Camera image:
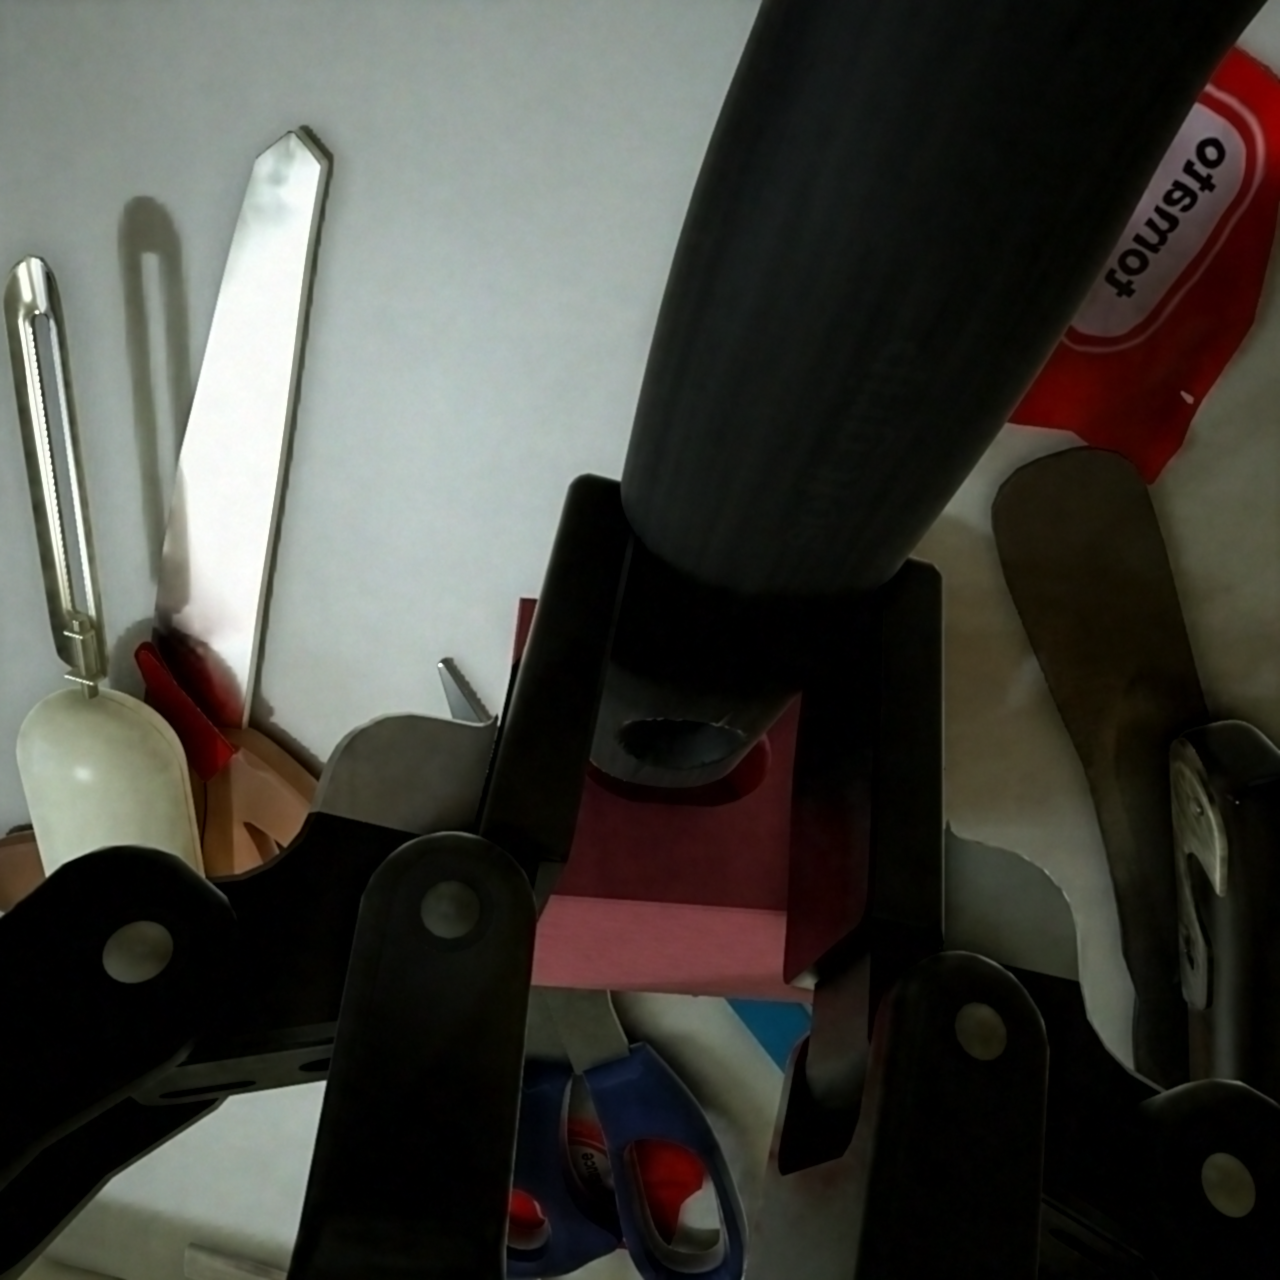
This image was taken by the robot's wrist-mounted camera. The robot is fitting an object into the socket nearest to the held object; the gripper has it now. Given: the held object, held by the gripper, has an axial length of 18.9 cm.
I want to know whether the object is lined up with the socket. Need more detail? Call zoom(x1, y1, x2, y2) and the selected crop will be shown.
zoom(310, 240, 1000, 930)
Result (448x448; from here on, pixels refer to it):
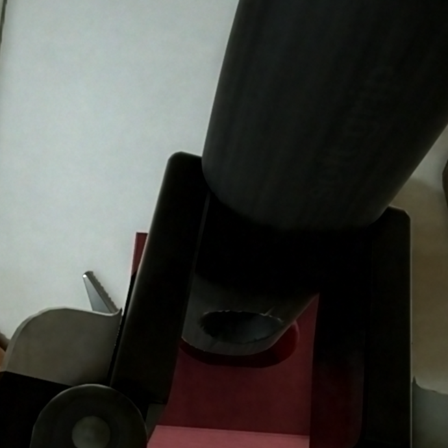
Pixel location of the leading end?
(224, 333)
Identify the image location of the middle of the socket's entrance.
(236, 330)
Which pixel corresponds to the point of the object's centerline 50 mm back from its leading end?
(297, 172)
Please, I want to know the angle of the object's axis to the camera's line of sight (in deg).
30°
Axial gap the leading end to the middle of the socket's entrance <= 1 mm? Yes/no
yes
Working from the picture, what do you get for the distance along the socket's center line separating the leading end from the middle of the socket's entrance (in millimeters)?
1 mm
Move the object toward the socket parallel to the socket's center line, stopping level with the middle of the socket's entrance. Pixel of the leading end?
(224, 334)
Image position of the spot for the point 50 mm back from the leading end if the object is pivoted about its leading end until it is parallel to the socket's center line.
(259, 179)
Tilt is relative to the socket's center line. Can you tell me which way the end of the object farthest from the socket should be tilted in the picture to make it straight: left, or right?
Left
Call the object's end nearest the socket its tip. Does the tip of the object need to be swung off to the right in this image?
Yes.
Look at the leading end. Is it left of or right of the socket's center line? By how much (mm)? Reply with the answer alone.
left, 2 mm
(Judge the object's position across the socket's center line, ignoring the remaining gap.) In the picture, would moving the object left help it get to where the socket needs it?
No
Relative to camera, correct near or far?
Far
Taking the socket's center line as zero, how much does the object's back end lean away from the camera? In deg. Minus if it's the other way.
4
